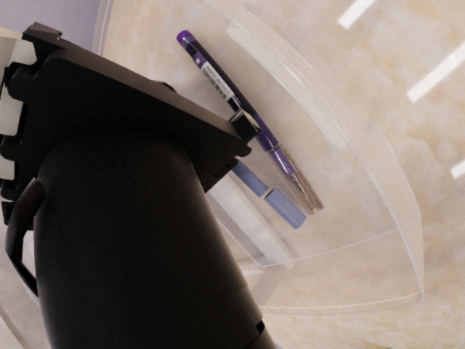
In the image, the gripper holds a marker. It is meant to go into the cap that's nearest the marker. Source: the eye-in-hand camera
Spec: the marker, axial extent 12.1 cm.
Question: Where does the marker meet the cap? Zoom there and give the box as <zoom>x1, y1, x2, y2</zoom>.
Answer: <zoom>210, 140, 310, 240</zoom>
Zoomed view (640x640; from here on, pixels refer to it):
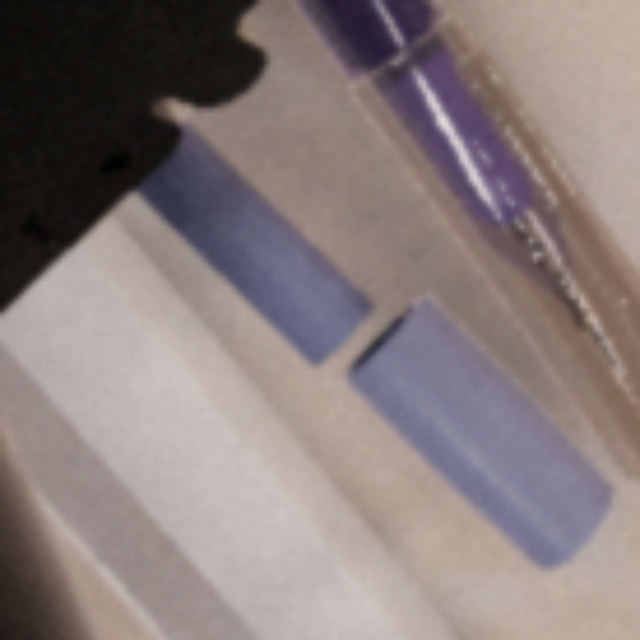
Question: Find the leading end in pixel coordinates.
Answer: (346, 336)
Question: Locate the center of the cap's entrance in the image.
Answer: (381, 338)
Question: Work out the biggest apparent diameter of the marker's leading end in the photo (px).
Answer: 88 px
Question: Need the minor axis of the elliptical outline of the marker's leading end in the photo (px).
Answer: 5 px
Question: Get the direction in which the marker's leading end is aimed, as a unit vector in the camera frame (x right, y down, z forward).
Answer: [0.71, 0.69, -0.10]
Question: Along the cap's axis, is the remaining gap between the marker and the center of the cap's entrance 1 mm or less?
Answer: No
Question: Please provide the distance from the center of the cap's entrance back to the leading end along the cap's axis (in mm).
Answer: 3 mm
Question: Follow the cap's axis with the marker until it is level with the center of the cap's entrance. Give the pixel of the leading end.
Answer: (366, 356)
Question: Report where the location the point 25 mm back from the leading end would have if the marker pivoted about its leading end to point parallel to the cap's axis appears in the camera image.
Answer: (173, 167)
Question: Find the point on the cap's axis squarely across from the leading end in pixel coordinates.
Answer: (361, 319)
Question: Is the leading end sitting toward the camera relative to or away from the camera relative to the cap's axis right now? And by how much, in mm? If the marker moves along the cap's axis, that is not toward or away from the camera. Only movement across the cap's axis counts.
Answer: Can't tell exactly from this view: probably between 13 mm toward and 15 mm away. I'd look again from closer, or from another side.
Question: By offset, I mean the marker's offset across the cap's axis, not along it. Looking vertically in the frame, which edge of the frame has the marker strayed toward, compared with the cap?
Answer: The bottom edge
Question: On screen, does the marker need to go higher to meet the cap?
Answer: Yes
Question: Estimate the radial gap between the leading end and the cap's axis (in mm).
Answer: 3 mm
